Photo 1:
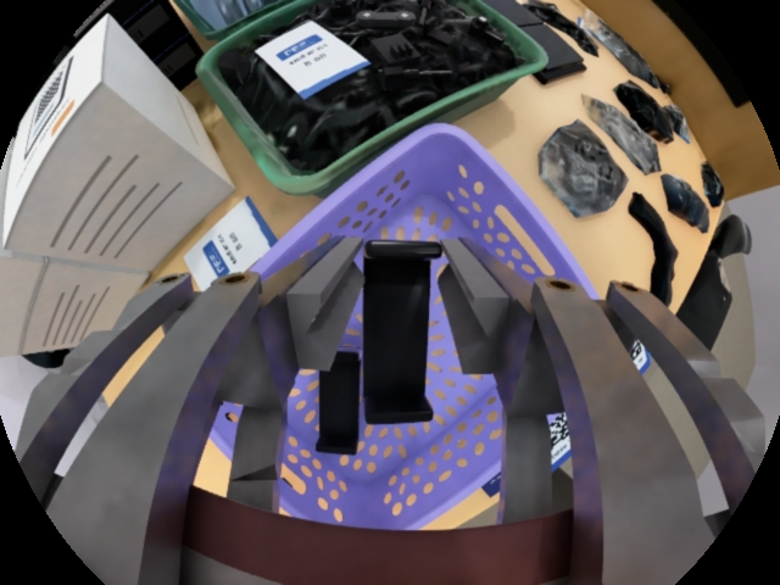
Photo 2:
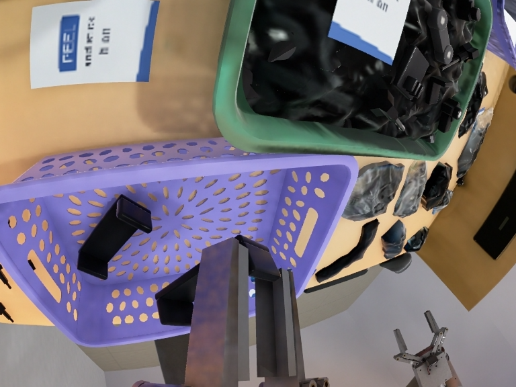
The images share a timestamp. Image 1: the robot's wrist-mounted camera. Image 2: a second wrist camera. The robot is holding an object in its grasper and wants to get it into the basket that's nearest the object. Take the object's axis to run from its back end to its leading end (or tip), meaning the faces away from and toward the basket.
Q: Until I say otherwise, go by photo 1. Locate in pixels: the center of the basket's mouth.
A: [401, 372]

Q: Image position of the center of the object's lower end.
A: [395, 328]

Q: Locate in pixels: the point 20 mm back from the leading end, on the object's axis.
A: [402, 338]

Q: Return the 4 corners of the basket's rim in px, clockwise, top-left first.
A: [169, 376], [445, 122], [613, 336], [358, 554]

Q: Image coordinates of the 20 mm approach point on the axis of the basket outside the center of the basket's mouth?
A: [404, 384]

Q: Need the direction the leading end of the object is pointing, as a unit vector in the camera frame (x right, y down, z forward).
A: [-0.12, -0.09, 0.99]

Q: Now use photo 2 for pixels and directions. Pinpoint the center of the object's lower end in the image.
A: [207, 272]

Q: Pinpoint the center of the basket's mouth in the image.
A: [186, 284]

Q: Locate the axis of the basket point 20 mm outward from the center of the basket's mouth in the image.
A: [193, 309]

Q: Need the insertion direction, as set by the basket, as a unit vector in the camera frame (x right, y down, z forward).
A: [-0.39, -0.58, 0.71]

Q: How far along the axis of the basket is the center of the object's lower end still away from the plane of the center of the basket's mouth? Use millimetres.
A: 7.7 mm

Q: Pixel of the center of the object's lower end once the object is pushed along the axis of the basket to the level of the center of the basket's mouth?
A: [204, 263]

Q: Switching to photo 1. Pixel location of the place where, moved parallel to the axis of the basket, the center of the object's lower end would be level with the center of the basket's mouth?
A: [394, 326]

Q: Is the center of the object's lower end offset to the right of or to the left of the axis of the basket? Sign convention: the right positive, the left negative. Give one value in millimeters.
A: -3.5

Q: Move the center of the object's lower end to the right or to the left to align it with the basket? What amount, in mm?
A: right, 3.5 mm

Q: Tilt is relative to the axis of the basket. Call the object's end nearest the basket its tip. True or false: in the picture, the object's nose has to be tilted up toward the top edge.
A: False

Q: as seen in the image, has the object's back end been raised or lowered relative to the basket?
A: it's been lowered.

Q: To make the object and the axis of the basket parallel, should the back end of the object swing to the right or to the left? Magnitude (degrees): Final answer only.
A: left, 5 degrees

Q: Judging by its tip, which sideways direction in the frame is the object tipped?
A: Left

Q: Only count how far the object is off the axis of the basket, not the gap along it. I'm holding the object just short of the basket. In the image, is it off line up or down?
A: up

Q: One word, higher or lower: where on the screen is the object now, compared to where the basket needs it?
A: higher

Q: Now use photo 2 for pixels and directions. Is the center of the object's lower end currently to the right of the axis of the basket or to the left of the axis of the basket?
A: right

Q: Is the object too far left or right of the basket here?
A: right

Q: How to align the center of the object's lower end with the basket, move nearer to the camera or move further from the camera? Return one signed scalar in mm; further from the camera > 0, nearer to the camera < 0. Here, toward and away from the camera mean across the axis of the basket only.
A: 17.9

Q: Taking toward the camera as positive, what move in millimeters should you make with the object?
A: -17.9 mm
